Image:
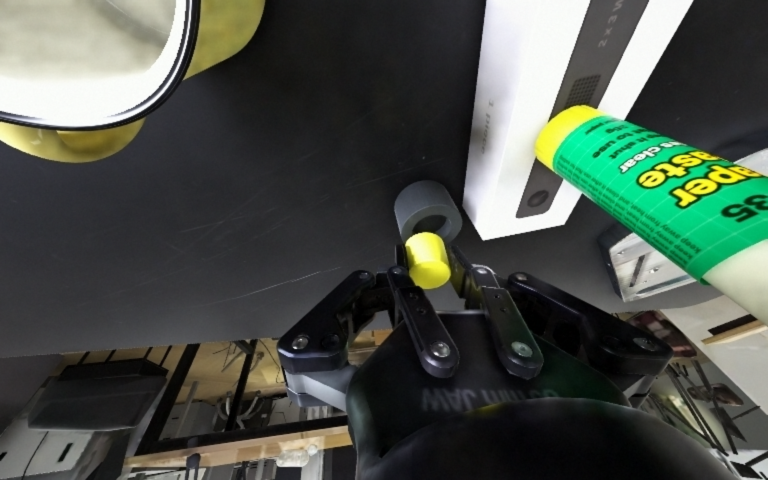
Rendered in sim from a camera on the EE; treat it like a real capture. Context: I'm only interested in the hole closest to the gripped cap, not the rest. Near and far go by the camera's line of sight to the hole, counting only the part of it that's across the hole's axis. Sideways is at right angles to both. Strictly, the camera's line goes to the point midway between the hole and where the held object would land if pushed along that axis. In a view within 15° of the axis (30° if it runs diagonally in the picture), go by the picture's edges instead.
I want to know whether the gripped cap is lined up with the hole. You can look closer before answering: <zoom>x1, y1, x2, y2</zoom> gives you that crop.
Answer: <zoom>380, 180, 500, 300</zoom>
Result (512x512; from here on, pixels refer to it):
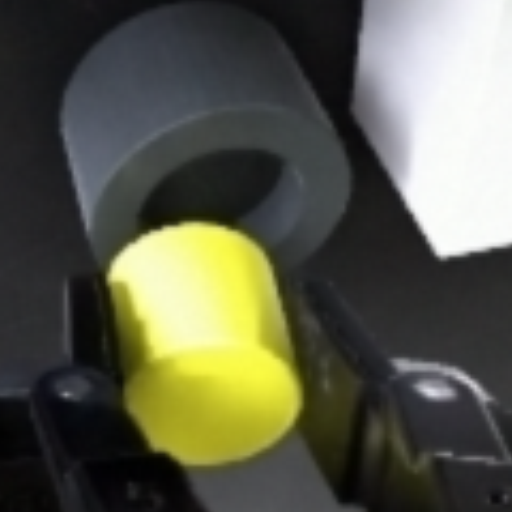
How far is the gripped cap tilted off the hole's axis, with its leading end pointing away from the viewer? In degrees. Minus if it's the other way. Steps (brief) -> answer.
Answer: If it were straight, the gripped cap would be seen about 50° from end-on
It's seen about 43° from end-on
Its rear end leans 50 - 43 = 7° toward the viewer, so its leading end points away from the viewer
=> +7
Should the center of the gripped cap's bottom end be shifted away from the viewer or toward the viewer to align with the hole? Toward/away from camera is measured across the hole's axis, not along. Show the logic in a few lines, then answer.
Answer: Leading end at [187, 288], hole at [220, 214]
Gap along the axis ≈ 10.6 mm
Pushed straight in, it lands at [174, 247]
Its miss has a component of 15.8 px away from the viewer
Scale that way ≈ 3.61 px/mm
Offset = 15.8 / 3.61 = 4.4 mm
=> Toward
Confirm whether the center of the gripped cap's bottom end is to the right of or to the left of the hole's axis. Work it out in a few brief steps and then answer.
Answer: Leading end at [187, 288], hole at [220, 214]
Gap along the axis ≈ 10.6 mm
Pushed straight in, it lands at [174, 247]
Its miss has a component of 54.8 px to the left
Scale that way ≈ 5.4 px/mm
Offset = 54.8 / 5.4 = 10.1 mm
=> Left
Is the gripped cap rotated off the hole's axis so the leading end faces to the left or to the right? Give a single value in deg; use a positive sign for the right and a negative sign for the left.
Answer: +5
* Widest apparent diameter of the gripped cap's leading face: 168 px
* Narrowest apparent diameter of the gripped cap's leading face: 121 px
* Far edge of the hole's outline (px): [237, 266]
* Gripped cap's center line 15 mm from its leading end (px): [198, 346]
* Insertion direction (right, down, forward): [-0.12, -0.71, 0.70]
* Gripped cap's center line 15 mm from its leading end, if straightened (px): [208, 351]
